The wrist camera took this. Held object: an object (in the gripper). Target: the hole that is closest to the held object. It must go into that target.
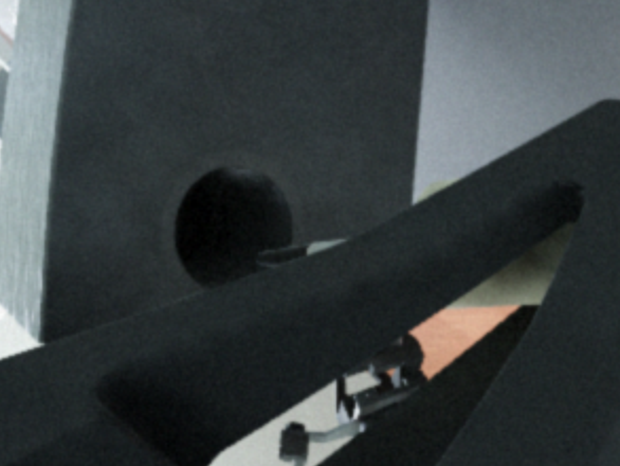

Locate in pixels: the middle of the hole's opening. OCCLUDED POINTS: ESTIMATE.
(235, 231)

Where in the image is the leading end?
(260, 259)

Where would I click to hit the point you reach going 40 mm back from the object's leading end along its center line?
(511, 238)

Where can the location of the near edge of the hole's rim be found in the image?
(176, 216)

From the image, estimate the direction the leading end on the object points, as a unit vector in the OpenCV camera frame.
[-0.85, 0.17, 0.50]

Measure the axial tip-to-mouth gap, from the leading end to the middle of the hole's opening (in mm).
17.5 mm

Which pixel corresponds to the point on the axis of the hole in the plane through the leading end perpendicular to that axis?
(285, 241)

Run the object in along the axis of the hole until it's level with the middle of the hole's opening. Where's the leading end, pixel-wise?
(212, 246)

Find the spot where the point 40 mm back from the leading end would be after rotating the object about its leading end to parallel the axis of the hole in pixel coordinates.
(428, 299)

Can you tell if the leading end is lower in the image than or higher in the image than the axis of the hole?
lower

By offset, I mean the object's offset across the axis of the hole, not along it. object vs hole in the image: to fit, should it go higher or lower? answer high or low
high

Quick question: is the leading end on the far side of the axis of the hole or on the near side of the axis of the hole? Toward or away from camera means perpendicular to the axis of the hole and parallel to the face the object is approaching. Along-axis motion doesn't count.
near side

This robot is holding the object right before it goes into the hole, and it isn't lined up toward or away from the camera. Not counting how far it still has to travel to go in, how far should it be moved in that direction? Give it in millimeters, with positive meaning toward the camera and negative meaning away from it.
-3.4 mm

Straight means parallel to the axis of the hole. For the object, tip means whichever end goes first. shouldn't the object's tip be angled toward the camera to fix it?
no

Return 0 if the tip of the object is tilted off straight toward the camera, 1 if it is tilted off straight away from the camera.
0

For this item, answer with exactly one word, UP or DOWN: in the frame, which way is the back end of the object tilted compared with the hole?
UP
